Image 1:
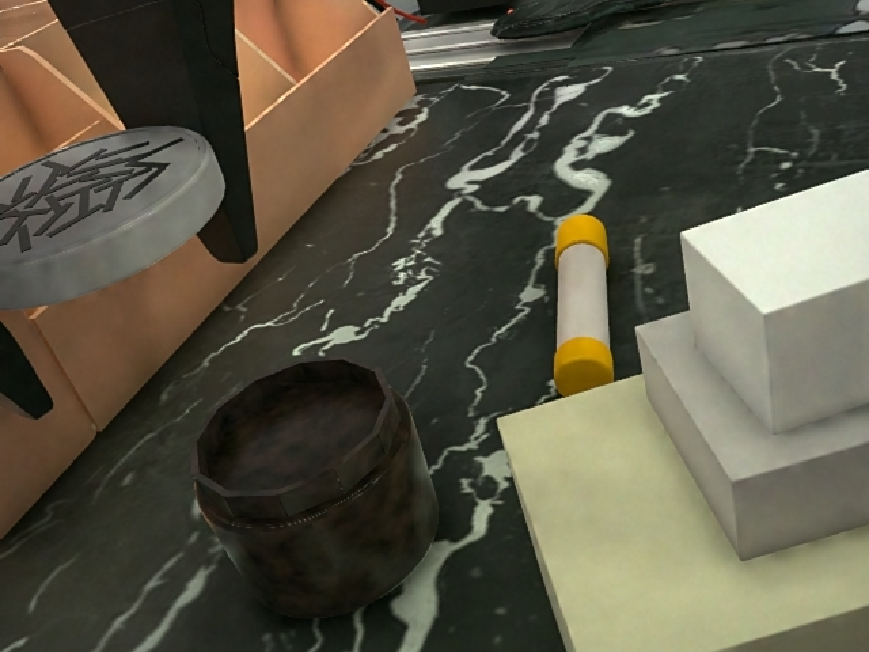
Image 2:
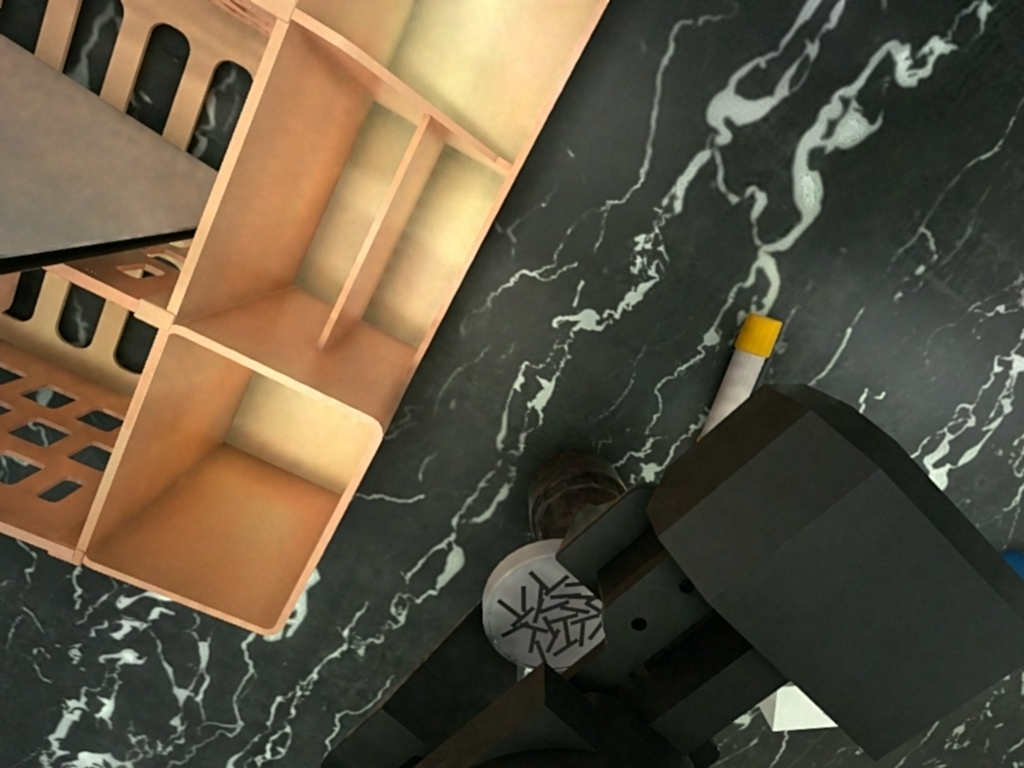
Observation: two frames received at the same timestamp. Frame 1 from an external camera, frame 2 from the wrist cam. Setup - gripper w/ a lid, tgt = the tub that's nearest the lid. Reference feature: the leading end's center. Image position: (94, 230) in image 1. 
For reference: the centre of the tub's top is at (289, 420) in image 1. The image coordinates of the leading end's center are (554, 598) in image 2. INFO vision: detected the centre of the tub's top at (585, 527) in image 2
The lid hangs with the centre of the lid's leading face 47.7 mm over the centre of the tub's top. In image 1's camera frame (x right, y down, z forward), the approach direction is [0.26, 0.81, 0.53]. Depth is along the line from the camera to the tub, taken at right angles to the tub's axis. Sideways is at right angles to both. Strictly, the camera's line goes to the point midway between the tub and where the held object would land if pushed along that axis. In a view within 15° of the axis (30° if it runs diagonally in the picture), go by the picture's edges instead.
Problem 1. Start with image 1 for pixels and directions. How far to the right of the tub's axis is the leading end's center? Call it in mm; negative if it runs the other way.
-16.5
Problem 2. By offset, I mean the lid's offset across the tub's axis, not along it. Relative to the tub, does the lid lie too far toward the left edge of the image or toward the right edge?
It lies too far toward the left edge.
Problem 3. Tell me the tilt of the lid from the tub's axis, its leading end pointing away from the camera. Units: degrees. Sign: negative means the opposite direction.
3
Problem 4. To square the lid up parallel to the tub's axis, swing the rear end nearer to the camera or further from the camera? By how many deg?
3 degrees further
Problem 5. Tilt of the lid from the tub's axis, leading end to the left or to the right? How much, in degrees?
1 degree left
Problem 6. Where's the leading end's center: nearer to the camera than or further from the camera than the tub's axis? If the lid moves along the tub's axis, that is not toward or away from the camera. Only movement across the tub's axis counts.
Further
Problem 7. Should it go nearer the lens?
Yes
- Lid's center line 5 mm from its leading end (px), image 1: (81, 205)
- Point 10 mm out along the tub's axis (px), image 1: (271, 380)
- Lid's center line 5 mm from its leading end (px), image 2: (556, 609)
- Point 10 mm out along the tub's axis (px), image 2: (589, 541)
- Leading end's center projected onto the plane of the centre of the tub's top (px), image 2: (541, 520)
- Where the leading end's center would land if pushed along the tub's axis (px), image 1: (202, 435)
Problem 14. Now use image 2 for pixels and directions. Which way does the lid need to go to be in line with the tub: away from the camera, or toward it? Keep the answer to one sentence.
It needs to go away from the camera.
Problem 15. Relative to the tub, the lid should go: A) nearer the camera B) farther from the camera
B
